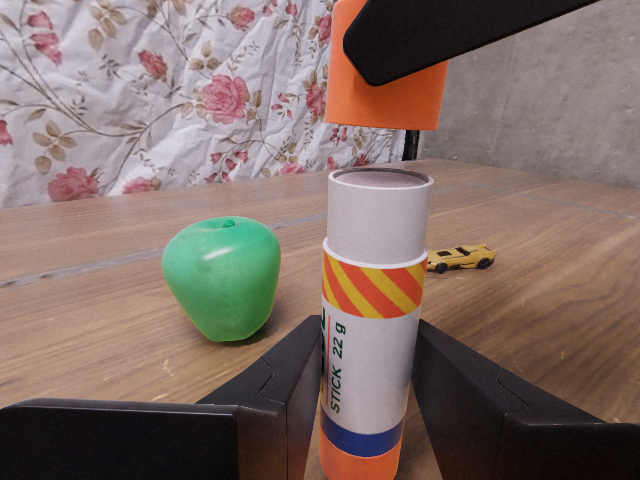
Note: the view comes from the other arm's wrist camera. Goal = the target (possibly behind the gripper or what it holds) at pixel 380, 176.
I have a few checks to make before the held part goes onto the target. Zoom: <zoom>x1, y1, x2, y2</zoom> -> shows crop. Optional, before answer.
<zoom>330, 30, 520, 220</zoom>
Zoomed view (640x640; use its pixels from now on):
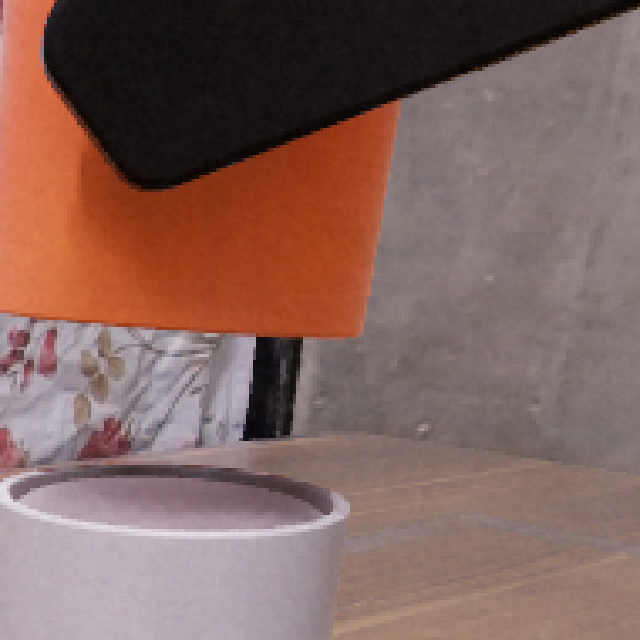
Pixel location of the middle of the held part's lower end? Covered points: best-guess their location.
(167, 321)
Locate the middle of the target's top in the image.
(168, 492)
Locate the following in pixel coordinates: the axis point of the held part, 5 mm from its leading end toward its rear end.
(176, 248)
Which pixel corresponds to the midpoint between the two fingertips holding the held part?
(80, 159)
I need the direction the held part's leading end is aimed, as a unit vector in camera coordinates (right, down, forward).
[-0.06, 0.93, 0.36]
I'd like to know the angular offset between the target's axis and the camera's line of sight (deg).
79°
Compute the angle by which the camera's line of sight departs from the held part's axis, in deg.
88°
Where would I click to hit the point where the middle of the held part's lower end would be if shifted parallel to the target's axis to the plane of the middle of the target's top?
(156, 472)
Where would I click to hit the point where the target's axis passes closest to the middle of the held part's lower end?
(182, 328)
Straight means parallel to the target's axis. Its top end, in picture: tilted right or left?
right
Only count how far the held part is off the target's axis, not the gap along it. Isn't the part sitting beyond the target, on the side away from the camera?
Yes
